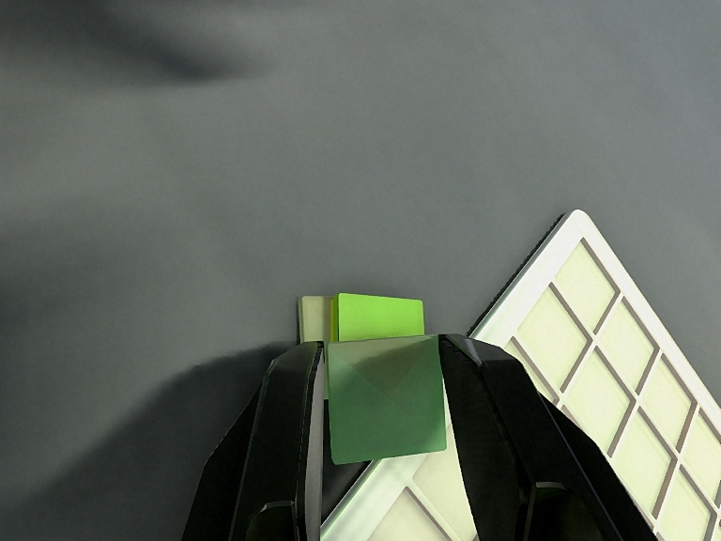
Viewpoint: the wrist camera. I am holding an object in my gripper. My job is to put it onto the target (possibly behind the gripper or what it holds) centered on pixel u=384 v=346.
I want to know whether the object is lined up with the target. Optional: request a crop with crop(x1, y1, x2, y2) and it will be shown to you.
crop(200, 141, 600, 541)
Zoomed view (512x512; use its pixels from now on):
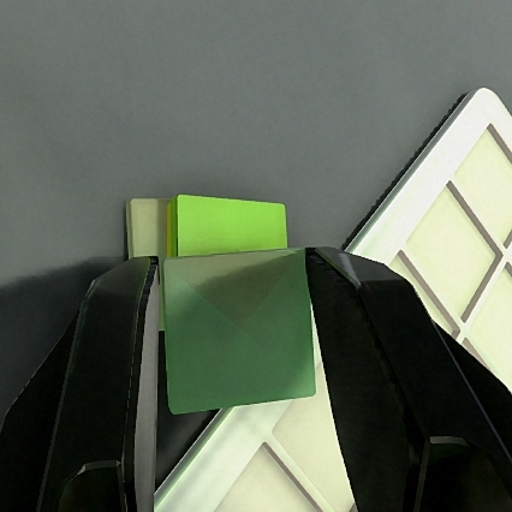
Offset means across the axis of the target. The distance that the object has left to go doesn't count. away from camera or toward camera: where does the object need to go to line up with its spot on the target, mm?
away from camera, 7.0 mm
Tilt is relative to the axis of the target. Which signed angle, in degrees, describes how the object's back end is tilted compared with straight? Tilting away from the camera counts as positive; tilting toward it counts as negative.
-19°
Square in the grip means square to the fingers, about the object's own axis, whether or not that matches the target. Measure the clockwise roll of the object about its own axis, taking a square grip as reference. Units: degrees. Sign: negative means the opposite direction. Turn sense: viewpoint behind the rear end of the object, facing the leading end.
-3
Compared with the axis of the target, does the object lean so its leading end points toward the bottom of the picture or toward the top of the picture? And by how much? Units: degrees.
10° up
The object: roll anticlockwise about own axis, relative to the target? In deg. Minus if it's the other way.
6
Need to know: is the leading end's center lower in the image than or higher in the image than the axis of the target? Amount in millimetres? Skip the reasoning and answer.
11.7 mm lower
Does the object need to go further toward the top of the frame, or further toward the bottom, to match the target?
Further toward the top
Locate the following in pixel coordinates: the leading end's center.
[236, 325]
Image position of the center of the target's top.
[236, 262]
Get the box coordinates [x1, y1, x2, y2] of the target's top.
[176, 193, 293, 332]
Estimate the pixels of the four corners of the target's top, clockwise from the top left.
[176, 193], [285, 203], [293, 329], [178, 332]
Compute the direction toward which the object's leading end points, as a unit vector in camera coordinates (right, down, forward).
[-0.20, 0.05, 0.98]
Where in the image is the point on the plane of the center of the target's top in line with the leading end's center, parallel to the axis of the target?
[212, 325]
